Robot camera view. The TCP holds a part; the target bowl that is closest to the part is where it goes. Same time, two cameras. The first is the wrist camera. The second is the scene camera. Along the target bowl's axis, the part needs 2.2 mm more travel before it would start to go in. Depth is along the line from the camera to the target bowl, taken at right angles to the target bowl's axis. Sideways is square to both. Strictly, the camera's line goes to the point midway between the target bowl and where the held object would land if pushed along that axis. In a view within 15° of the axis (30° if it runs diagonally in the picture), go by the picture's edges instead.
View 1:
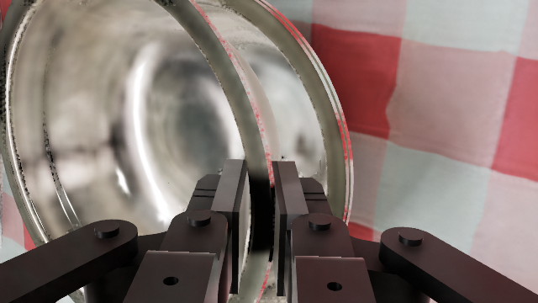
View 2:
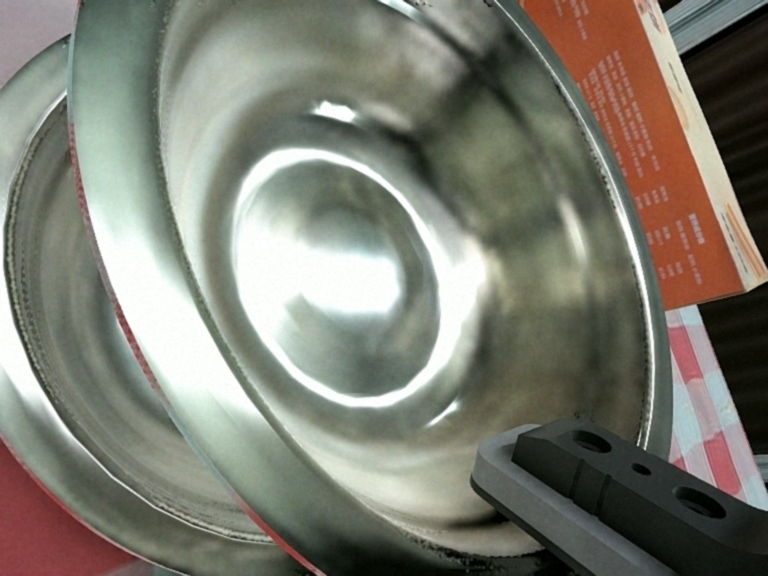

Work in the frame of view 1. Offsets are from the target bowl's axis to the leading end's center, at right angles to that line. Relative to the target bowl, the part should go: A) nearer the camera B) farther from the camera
B
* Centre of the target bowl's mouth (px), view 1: (198, 153)
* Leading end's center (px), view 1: (199, 136)
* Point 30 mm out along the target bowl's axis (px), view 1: (140, 175)
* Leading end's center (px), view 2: (355, 273)
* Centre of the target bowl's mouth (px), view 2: (320, 266)
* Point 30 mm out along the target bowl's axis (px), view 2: (402, 217)
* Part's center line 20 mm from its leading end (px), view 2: (409, 244)
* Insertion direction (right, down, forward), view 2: [-0.63, 0.29, 0.72]
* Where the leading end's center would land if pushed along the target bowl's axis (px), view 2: (350, 275)
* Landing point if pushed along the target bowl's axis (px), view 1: (203, 135)
